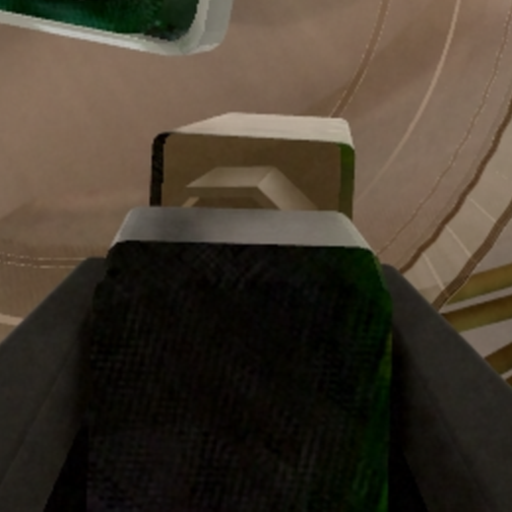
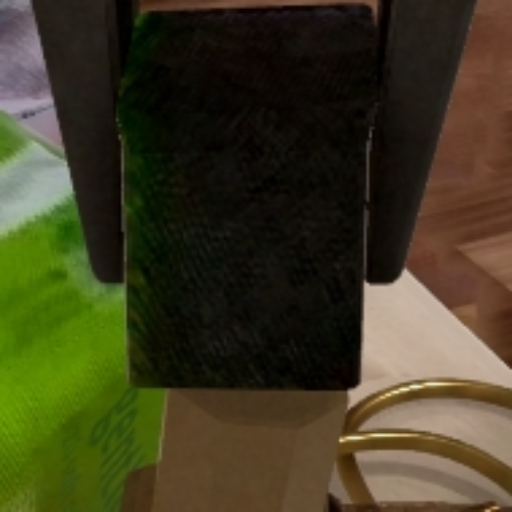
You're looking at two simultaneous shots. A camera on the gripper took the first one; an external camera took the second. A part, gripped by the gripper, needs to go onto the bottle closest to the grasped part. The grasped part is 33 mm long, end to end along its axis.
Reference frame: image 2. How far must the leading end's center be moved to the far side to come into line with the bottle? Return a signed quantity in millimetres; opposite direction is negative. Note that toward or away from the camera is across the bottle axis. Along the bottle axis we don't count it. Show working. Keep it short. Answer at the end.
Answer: Image 2: leading end at x=247, y=313, bottle at x=258, y=371
Image 1: leading end at x=235, y=336, bottle at x=223, y=273
Let g be the gap along the axis, d the offset away from image 2's camera, and s the offset to the right in image 2
s ≈ -2.5 mm
In image 2 it looks 6.9 mm out along the axis: 0.81 g + 0.58 d + 0.01 s = 6.9
In image 1 it looks 5.3 mm out along the axis: 0.22 g + 0.85 d + 0.47 s = 5.3
Solving: g = 3.8 mm, d = 6.6 mm
Answer: -6.6
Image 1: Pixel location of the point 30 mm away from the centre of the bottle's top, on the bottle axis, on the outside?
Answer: x=183, y=332
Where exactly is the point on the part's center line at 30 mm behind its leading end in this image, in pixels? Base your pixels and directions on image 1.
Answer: x=238, y=413
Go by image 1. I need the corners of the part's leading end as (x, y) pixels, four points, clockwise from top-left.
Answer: x=125, y=205, x=351, y=211, x=344, y=467, x=118, y=460
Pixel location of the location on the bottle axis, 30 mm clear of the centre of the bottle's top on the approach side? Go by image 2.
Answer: x=297, y=147
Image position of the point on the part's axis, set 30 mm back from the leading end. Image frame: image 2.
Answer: x=248, y=86
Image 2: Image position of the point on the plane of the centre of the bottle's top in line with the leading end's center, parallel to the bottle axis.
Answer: x=243, y=337
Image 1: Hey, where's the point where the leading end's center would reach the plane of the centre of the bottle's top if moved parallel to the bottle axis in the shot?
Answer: x=238, y=329
